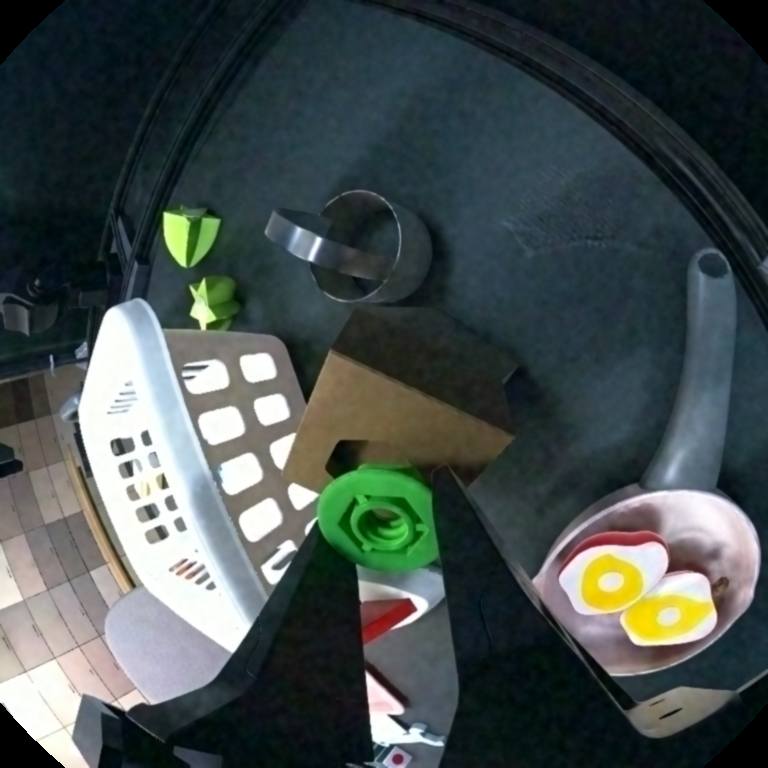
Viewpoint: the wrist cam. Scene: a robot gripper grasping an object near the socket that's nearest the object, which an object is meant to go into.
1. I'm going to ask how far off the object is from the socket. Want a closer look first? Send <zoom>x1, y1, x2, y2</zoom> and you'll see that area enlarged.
<zoom>230, 370, 470, 610</zoom>
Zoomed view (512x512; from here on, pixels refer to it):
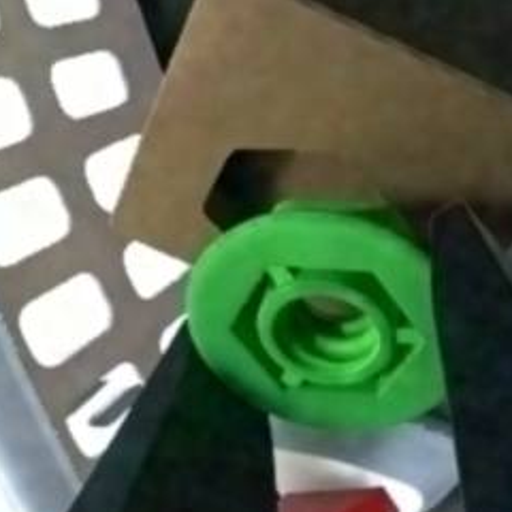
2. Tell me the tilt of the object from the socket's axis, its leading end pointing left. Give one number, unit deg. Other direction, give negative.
-4
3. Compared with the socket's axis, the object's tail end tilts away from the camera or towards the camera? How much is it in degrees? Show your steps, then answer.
If it were straight, the object would be seen about 53° from end-on
It's seen about 38° from end-on
Its tail end leans 53 - 38 = 15° towards the camera, so its leading end points away from the camera
Answer: Towards, 15°
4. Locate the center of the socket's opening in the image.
(298, 216)
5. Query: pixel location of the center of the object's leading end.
(341, 277)
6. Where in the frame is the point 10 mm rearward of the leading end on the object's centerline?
(328, 326)
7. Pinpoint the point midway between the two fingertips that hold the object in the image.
(325, 290)
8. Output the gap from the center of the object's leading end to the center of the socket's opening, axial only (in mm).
10.3 mm
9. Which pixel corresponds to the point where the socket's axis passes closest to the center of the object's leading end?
(285, 272)
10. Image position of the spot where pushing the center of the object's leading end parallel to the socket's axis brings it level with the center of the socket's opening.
(350, 220)
